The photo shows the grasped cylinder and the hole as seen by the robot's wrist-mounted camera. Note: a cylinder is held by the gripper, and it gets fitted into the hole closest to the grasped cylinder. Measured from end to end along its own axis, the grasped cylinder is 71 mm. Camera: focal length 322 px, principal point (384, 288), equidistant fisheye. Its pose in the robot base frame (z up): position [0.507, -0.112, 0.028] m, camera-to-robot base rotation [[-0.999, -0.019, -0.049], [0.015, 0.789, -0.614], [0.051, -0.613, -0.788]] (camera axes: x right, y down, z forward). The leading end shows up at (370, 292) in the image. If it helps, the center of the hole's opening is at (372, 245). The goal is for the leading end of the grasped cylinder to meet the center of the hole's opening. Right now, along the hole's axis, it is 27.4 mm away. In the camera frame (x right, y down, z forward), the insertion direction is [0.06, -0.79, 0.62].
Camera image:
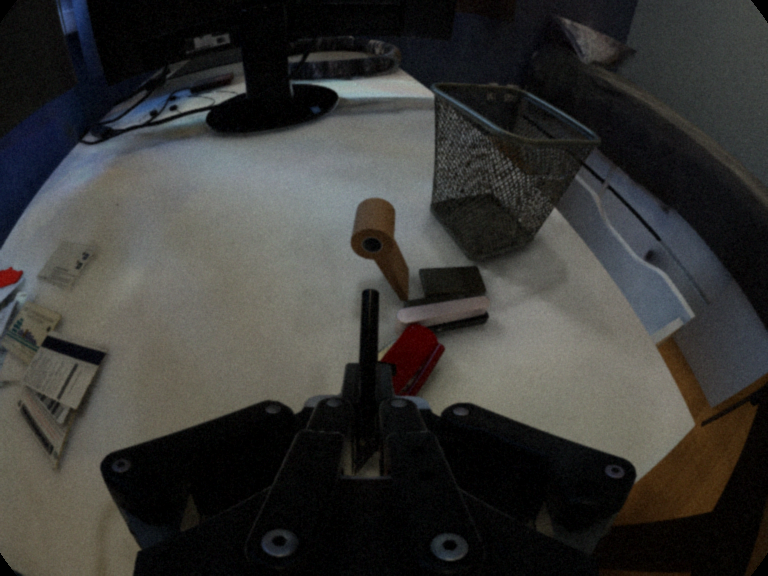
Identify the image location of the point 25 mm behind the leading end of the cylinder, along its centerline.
(369, 340)

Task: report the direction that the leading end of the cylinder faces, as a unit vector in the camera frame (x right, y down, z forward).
[0.01, -0.90, 0.44]

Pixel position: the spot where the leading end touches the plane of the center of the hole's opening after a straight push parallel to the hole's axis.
(374, 253)

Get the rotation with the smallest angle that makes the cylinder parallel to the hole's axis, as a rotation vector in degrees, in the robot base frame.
[12, -1, -3]

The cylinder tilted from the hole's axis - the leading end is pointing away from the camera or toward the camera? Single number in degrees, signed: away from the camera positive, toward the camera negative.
-11

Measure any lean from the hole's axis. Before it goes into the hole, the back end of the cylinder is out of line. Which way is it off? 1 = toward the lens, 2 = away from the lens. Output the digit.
2

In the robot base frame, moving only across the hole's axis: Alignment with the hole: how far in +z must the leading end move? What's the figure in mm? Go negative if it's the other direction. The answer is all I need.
+6

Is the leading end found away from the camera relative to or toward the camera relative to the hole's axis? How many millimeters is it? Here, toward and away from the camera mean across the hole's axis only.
6 mm away

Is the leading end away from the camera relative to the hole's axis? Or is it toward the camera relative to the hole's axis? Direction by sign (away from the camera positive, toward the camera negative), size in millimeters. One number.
+6

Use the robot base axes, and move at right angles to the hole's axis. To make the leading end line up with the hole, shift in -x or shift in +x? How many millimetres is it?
2 mm +x

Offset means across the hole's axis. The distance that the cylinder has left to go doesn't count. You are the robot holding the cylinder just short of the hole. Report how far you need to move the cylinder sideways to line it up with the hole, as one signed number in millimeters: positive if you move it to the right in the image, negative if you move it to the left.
-2 mm

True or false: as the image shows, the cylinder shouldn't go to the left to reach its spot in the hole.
False

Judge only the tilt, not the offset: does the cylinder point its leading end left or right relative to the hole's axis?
left

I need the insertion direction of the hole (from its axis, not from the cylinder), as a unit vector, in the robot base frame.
[-0.07, -1.00, 0.00]

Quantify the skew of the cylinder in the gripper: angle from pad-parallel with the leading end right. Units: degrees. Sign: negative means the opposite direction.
+1
